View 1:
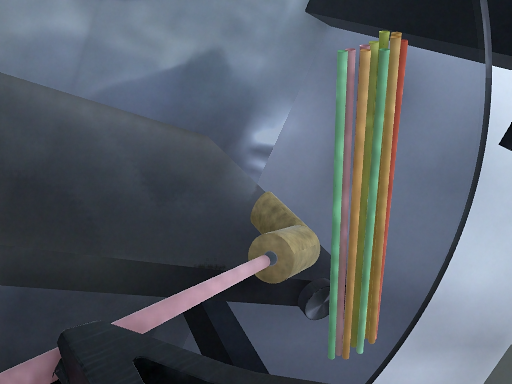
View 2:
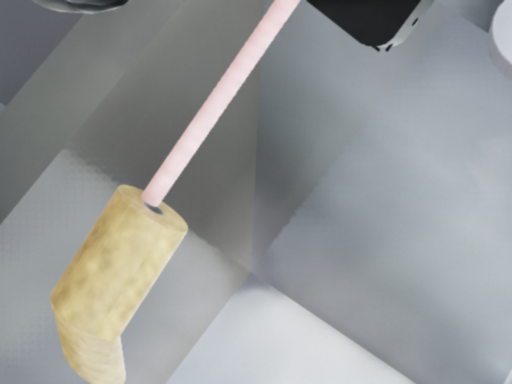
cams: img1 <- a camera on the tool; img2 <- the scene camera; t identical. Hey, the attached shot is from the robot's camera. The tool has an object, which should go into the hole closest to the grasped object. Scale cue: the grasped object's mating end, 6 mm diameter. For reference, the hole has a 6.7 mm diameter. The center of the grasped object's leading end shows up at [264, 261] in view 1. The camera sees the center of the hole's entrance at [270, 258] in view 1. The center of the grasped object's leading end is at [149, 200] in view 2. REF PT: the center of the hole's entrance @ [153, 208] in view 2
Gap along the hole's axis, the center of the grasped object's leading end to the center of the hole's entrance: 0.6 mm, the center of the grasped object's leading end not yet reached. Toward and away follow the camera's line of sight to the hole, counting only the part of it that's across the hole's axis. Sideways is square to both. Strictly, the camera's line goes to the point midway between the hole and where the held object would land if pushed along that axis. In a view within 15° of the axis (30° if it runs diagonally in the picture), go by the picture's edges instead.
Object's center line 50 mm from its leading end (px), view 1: [219, 283]
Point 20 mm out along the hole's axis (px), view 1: [251, 265]
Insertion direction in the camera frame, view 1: [0.44, -0.03, 0.90]
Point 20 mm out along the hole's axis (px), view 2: [189, 152]
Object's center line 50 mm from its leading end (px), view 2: [242, 65]
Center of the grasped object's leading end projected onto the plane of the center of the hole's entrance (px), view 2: [148, 202]
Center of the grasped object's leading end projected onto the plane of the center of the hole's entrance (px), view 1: [264, 261]

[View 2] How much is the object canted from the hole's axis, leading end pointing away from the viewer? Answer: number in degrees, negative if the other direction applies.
5.2

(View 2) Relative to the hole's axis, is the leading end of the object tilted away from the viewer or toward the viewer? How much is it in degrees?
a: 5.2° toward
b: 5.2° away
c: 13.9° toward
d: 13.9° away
b

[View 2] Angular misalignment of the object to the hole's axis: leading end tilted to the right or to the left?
Left

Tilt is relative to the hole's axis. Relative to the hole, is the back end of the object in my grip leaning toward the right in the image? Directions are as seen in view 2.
Yes

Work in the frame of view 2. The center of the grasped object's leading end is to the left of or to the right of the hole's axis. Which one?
Left

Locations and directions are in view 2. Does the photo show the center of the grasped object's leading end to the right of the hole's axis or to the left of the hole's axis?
Left

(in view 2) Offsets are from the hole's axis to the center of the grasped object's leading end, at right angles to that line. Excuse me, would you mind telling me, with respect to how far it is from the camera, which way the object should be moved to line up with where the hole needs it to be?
Nearer the camera

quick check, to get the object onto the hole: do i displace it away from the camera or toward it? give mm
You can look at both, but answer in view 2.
toward the camera, 2.4 mm

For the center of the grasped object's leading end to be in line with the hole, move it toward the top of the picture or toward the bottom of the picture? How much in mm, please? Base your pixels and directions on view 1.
Up, 0.3 mm

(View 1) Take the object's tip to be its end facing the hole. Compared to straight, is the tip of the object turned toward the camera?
No
